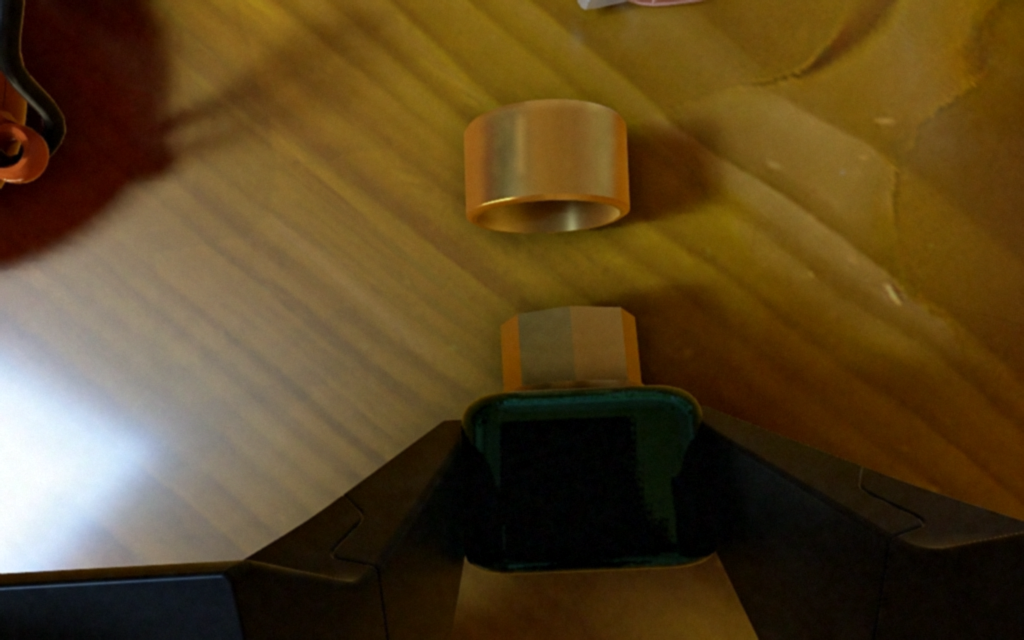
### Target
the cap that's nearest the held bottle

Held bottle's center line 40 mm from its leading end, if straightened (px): (575, 532)
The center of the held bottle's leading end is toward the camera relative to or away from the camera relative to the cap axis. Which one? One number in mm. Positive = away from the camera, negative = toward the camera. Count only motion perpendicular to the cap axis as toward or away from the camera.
2.9
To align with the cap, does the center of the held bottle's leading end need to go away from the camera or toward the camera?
Toward
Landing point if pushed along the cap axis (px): (563, 220)
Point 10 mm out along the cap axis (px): (549, 271)
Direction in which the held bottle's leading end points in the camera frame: [-0.04, -0.97, 0.24]
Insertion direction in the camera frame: [-0.03, -1.00, 0.05]
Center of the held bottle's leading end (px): (567, 319)
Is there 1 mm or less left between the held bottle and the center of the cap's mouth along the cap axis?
No
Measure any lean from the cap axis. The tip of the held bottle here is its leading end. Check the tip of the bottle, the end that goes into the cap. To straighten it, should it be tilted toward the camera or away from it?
Toward the camera
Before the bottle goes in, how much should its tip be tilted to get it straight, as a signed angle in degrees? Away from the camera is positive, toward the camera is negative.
-10.8°
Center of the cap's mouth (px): (547, 218)
